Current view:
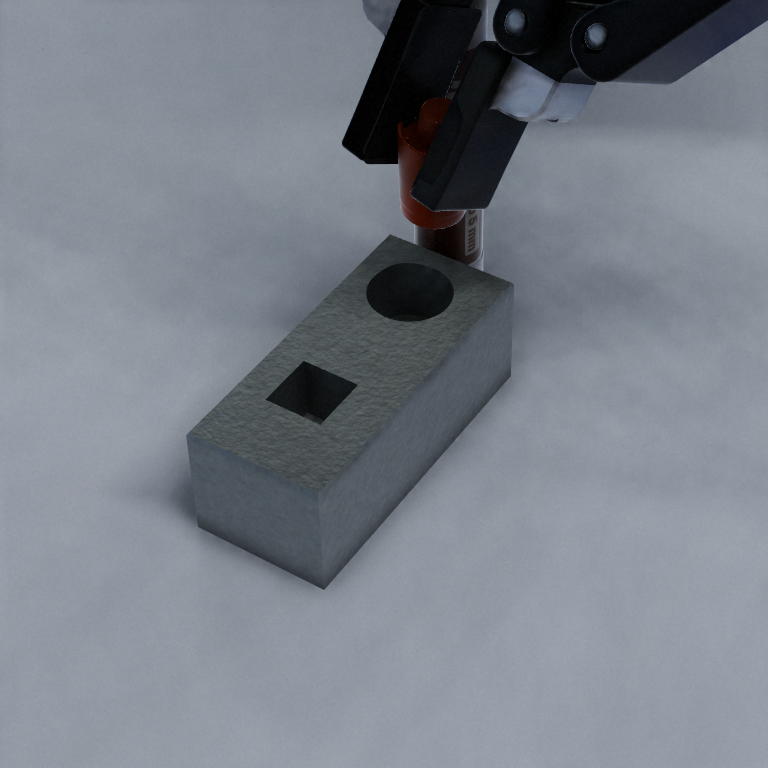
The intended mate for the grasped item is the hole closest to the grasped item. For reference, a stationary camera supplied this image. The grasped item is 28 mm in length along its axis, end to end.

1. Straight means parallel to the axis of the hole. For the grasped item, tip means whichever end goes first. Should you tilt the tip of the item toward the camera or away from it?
toward

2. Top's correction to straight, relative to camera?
4° away from the camera.

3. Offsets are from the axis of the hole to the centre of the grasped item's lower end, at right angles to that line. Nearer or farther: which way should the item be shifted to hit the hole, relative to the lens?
Farther

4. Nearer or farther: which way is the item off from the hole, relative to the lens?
Nearer

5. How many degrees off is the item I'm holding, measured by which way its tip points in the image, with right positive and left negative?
-4°

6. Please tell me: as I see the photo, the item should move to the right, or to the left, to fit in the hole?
To the left

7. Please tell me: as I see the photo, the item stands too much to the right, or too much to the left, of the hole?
Too much to the right
